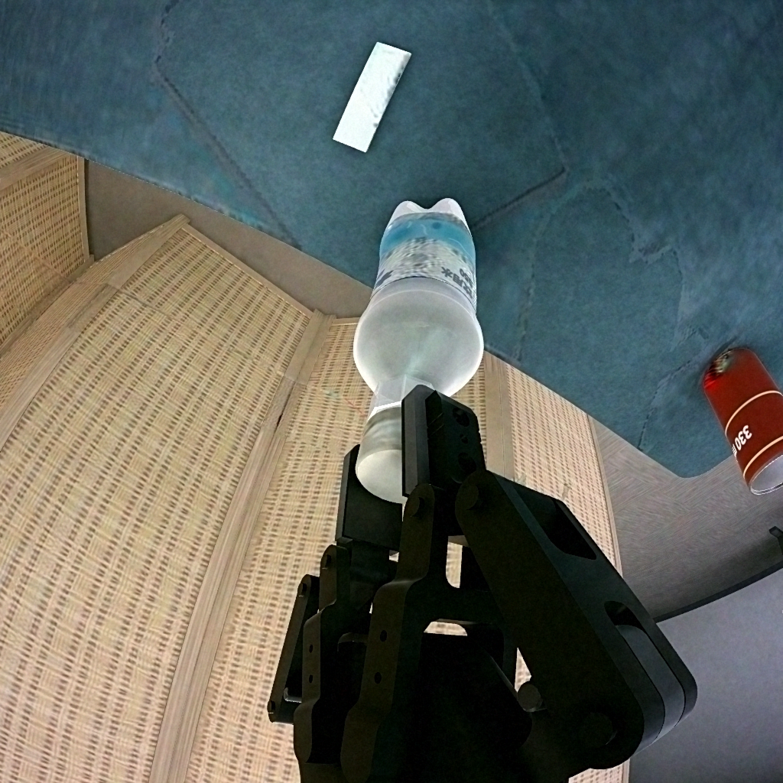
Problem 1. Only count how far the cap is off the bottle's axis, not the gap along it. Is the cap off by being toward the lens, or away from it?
Away from the lens, 0.9 mm.

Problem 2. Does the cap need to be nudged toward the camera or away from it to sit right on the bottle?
Toward it

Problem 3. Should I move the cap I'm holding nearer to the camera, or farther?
I should move it nearer.

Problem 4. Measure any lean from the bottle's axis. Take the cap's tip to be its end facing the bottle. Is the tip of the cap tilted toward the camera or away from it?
away

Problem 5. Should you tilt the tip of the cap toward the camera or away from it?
toward

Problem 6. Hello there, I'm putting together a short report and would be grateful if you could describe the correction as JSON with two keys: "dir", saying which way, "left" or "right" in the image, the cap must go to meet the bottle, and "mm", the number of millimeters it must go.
{"dir": "left", "mm": 2.5}

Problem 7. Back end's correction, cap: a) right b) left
a

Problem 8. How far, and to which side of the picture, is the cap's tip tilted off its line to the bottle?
2° to the right
